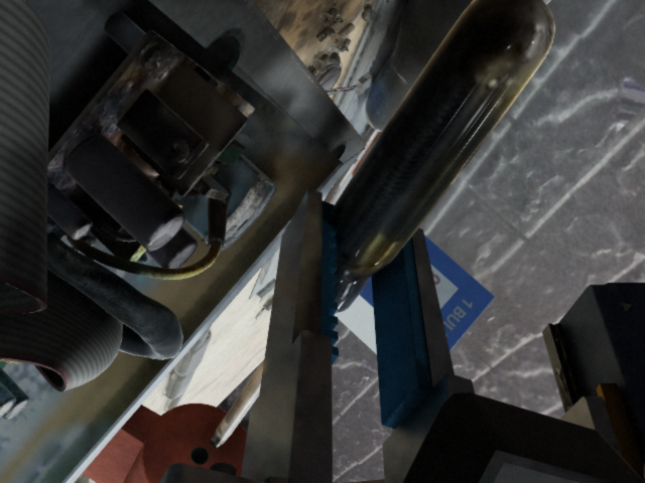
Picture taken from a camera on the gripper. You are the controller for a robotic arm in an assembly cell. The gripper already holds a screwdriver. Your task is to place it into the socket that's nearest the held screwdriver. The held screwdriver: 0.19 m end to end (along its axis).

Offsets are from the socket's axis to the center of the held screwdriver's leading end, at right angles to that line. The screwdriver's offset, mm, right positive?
3.9 mm

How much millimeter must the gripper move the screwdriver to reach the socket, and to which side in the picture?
3.9 mm to the left

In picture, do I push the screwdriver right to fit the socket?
No

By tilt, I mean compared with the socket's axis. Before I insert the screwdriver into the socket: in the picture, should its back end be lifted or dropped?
Dropped

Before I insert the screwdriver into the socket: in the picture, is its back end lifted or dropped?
Lifted

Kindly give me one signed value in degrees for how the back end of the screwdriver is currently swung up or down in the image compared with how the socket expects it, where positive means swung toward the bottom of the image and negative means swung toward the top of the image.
-4°

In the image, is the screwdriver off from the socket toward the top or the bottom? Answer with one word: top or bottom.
top

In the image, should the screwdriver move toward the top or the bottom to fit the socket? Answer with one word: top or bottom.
bottom

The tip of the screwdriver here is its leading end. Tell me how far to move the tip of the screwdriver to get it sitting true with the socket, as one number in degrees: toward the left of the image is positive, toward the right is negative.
-2°

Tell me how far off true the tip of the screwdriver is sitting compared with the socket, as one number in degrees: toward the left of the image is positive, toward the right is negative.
2°

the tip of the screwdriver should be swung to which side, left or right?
right
